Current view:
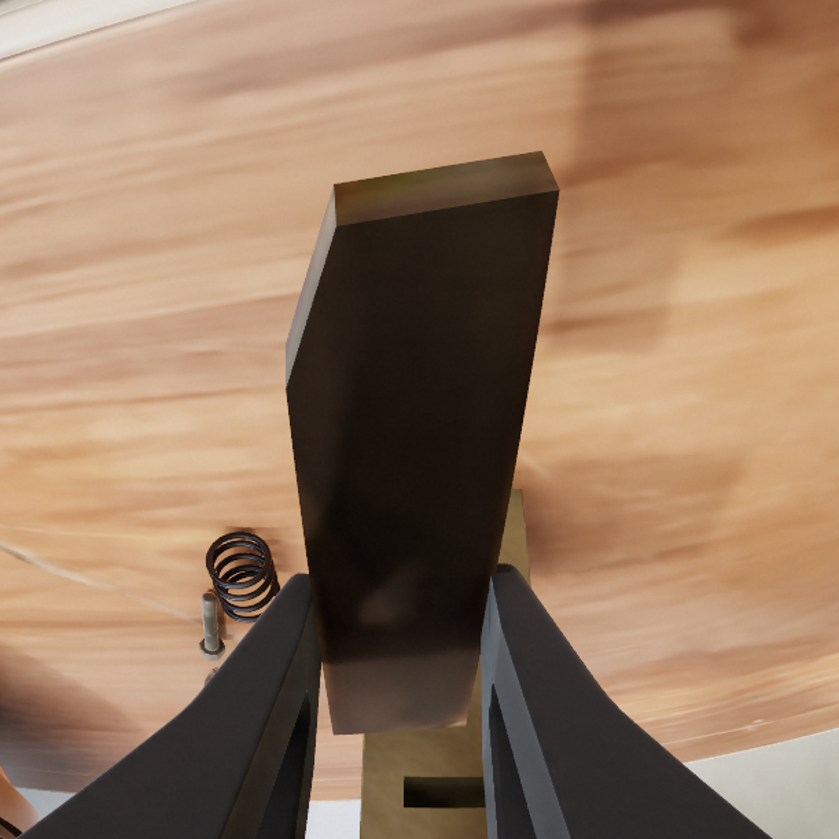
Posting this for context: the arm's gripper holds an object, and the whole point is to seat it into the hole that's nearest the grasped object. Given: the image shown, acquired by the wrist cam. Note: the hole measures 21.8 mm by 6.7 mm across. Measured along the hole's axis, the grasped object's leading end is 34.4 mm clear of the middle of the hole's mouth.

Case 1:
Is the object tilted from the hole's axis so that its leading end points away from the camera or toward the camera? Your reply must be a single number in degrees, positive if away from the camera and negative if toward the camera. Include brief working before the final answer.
Leading end at (397, 715)
50 mm back along its center line: (403, 543)
If it were straight, that would be at (407, 547)
The difference has a component of 3.6 px away from the camera
At about 7.18 px/mm, that's 3.6 / 7.18 = 0.5 mm
Its back end leans asin(0.5 / 50) = 1° that way, so its leading end points toward the camera
Answer: -1

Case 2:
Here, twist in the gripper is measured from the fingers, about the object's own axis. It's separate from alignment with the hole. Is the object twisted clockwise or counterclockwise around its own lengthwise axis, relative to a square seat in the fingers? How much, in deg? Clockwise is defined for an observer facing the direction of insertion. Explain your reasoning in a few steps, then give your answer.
Across its leading end, its midline runs from (332, 719) to (462, 709)
Square in the fingers, that would run from (332, 712) to (463, 716)
So it's rolled about 7° counterclockwise
Answer: 7° counterclockwise

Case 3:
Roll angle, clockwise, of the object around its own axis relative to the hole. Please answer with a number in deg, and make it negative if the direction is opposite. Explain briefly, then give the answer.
Across its leading end, its midline runs from (332, 719) to (462, 709)
Matched to the hole, that would run from (332, 713) to (463, 716)
So it's rolled about 7° counterclockwise
Answer: -7

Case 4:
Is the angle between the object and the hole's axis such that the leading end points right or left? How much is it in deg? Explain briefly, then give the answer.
Leading end at (397, 715)
50 mm back along its center line: (403, 543)
If it were straight, that would be at (407, 547)
The difference has a component of 4.5 px left
At about 8.8 px/mm, that's 4.5 / 8.8 = 0.5 mm
Its back end leans asin(0.5 / 50) = 1° that way, so its leading end points right
Answer: 1° right
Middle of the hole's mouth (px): (461, 792)
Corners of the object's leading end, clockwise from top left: (330, 703), (460, 693), (465, 725), (333, 736)
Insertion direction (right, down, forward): [-0.04, 0.82, 0.57]
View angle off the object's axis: 23°
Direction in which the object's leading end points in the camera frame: [-0.04, 0.83, 0.56]
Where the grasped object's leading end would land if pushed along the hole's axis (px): (394, 781)
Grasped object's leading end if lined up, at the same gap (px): (478, 728)
